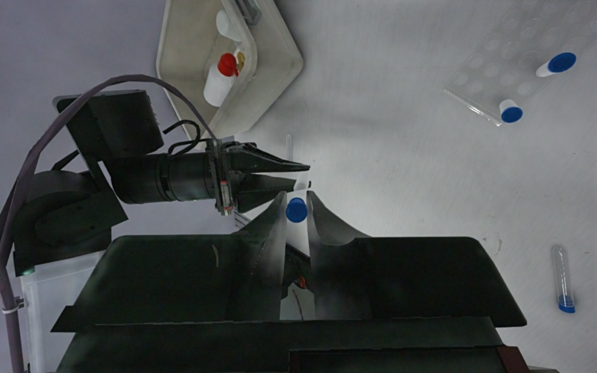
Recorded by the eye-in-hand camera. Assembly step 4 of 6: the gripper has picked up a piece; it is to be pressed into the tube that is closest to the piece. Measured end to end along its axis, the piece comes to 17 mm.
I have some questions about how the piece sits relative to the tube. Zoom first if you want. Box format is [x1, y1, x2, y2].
[250, 150, 350, 250]
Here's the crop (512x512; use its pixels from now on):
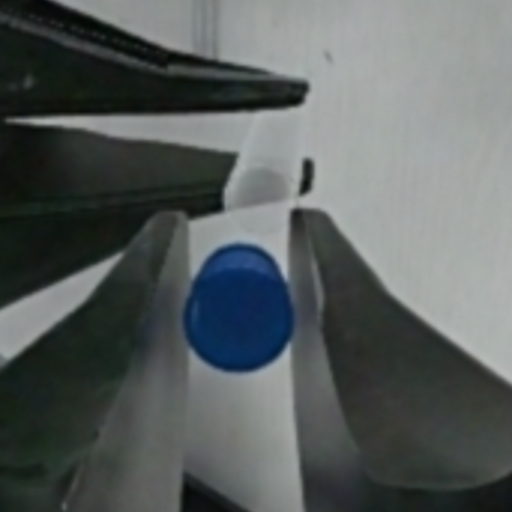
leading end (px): (240, 280)
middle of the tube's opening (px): (261, 199)
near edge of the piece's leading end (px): (250, 240)
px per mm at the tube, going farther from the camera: 5.9
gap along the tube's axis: 35 mm
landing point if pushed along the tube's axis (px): (260, 204)
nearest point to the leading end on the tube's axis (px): (241, 273)
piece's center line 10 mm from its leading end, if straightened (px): (233, 308)

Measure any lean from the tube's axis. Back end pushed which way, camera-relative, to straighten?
Away from the camera.

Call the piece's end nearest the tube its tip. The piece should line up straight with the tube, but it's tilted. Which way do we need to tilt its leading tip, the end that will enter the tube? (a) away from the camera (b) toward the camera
b

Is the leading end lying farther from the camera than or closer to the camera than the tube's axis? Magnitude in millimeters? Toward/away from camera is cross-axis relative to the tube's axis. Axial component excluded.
1 mm farther

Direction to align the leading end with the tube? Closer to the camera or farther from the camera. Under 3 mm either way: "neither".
neither

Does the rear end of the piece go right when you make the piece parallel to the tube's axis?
no
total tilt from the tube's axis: 5.9°
